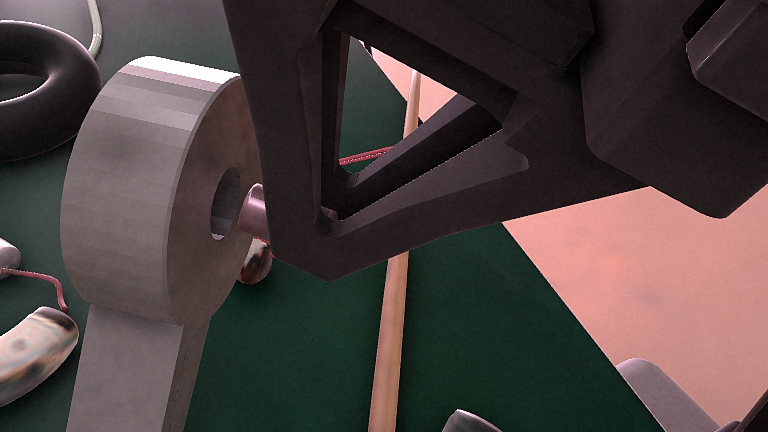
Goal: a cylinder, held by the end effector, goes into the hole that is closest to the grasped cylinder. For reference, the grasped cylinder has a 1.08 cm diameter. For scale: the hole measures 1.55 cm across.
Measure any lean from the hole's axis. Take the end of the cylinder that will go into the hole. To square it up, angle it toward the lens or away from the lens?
Away from the lens
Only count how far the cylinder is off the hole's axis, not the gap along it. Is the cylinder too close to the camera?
No.
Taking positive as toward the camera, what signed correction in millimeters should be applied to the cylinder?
+4.0 mm
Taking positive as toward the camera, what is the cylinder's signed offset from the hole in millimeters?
-4.0 mm
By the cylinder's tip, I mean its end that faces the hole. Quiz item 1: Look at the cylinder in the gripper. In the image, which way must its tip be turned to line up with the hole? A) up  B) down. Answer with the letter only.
B
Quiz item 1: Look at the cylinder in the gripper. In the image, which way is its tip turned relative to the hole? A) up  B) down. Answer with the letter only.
A
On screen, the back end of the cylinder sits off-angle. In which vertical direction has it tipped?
Down
